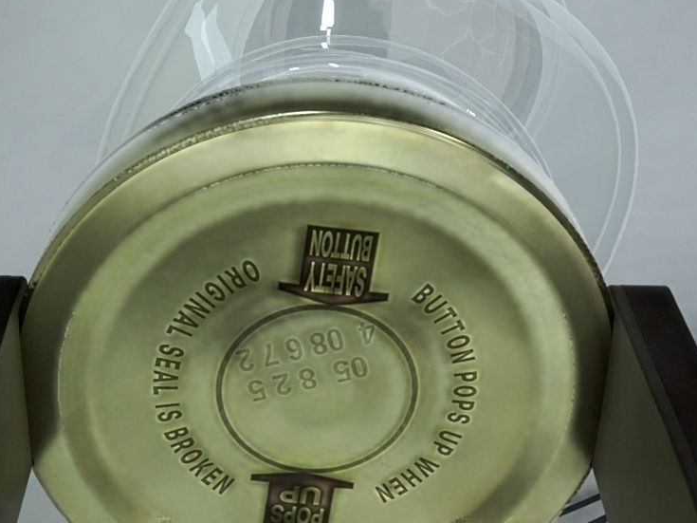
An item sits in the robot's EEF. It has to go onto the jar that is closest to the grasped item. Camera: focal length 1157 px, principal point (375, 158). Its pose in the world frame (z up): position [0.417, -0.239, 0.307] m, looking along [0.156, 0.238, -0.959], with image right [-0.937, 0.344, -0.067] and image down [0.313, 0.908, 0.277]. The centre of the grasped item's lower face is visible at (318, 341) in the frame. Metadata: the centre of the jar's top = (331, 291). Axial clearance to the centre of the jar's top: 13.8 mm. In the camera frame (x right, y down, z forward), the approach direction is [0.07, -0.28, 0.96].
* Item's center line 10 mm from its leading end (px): (319, 392)
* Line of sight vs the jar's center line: 23°
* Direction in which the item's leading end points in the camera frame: [-0.06, -0.40, 0.91]
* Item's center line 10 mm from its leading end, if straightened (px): (307, 381)
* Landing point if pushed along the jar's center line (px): (330, 295)
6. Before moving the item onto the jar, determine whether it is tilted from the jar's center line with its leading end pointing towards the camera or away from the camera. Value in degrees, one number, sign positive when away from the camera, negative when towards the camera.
-6
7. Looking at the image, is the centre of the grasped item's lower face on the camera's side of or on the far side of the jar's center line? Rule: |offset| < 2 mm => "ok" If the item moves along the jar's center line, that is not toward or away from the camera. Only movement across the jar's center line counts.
ok
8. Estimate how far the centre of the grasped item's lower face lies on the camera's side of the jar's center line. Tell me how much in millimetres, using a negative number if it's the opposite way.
-0.5
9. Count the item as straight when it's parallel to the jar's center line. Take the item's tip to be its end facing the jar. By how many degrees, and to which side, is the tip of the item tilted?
9° to the left
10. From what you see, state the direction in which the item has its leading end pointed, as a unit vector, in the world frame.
[0.07, -0.17, -0.98]
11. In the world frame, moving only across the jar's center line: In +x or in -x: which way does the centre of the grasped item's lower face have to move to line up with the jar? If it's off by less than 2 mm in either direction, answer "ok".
ok
